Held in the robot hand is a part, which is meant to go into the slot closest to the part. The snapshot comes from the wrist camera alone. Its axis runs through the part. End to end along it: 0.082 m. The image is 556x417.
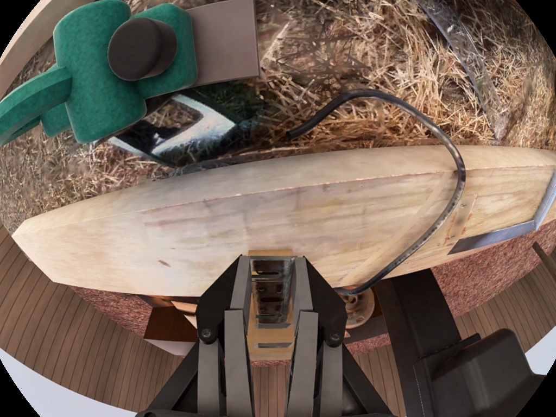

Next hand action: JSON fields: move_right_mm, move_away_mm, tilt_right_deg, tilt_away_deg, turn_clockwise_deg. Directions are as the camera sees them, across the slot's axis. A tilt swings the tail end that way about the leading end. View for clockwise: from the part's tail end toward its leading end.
{"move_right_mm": 1.9, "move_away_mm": -3.2, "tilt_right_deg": -3, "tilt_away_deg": -3, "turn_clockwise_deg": 0}
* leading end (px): (272, 322)
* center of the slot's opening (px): (275, 326)
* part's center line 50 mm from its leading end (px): (273, 289)
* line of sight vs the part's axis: 26 degrees
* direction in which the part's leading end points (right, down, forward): [-0.03, 0.83, 0.56]
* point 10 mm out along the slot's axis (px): (274, 321)
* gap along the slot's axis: 1.3 mm
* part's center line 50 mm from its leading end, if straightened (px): (269, 293)
